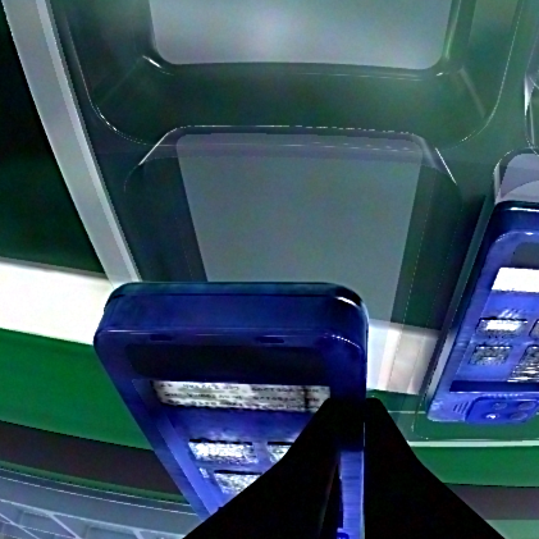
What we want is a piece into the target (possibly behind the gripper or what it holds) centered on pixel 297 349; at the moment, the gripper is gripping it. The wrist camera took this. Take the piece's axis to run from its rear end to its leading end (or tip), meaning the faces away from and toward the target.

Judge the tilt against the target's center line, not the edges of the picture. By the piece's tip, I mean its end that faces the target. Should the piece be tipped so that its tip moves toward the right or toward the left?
Its tip should move toward the left.
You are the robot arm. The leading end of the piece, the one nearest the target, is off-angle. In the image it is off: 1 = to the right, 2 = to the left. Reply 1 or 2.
1
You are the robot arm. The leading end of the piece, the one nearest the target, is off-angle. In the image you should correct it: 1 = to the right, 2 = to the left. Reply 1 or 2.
2
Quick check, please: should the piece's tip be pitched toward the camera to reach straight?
Yes
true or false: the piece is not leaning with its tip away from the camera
false
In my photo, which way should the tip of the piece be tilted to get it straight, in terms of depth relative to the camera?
Toward the camera
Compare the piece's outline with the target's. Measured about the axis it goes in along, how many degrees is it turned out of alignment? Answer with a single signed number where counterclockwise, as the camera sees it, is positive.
+3 degrees
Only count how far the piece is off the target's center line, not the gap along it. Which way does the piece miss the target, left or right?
left
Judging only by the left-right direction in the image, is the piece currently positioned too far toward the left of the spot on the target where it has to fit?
Yes
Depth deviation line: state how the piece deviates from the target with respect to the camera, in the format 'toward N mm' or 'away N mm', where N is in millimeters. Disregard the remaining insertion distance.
toward 8.6 mm
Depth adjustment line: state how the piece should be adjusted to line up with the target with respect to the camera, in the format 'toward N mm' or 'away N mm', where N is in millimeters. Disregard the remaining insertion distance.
away 8.6 mm
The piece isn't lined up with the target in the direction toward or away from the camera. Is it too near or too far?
Too near
